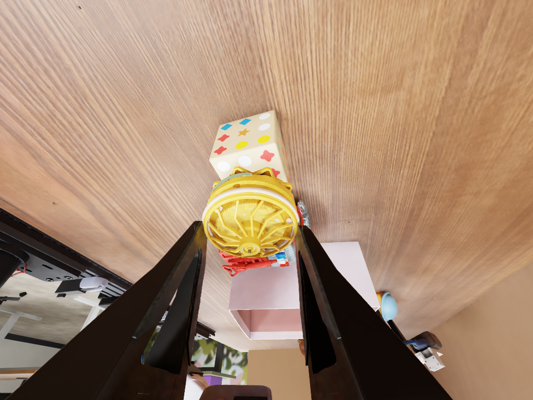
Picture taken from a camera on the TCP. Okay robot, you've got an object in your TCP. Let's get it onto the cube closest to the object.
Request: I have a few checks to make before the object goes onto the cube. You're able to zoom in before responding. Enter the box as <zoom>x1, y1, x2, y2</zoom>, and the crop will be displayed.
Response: <zoom>120, 40, 360, 280</zoom>
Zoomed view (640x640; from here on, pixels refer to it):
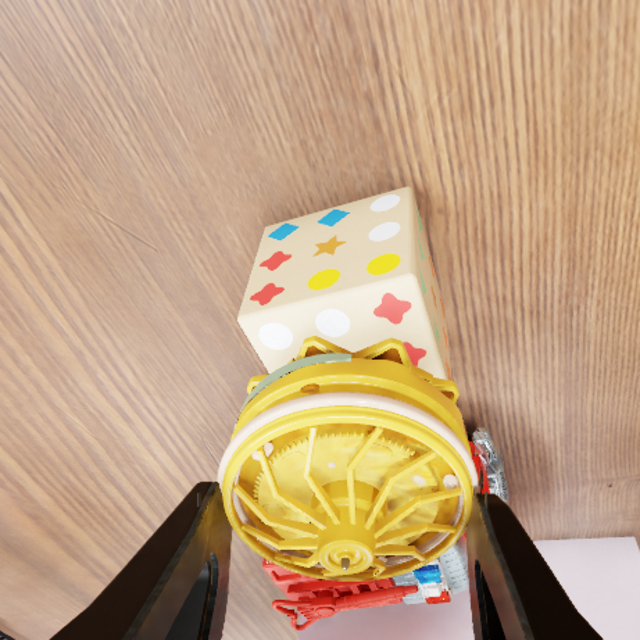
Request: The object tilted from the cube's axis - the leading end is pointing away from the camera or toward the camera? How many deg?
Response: 6° away
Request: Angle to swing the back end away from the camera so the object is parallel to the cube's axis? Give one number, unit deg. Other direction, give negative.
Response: 6
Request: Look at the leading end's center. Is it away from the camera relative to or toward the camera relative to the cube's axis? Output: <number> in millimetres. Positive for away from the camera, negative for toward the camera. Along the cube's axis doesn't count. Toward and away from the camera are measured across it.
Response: -13.9
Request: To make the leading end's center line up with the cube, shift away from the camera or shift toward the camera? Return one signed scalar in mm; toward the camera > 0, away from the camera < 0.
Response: -13.9
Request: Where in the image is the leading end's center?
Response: (354, 426)
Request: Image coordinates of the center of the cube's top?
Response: (353, 368)
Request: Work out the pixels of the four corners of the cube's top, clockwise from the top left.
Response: (234, 320), (415, 274), (456, 408), (307, 439)
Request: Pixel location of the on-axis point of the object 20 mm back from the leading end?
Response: (350, 491)
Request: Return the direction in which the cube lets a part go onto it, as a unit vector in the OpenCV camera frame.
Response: [0.00, -0.73, 0.68]
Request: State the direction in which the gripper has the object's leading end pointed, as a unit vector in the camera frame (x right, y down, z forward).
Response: [-0.01, -0.65, 0.76]
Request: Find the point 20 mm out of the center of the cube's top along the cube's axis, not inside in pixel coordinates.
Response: (350, 418)
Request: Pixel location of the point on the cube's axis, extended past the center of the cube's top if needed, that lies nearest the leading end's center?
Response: (347, 464)
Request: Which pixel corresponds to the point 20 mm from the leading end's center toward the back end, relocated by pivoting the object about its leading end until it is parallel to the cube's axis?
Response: (349, 498)
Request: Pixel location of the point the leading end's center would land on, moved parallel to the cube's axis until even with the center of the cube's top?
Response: (359, 329)
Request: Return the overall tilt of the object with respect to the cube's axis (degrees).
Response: 6
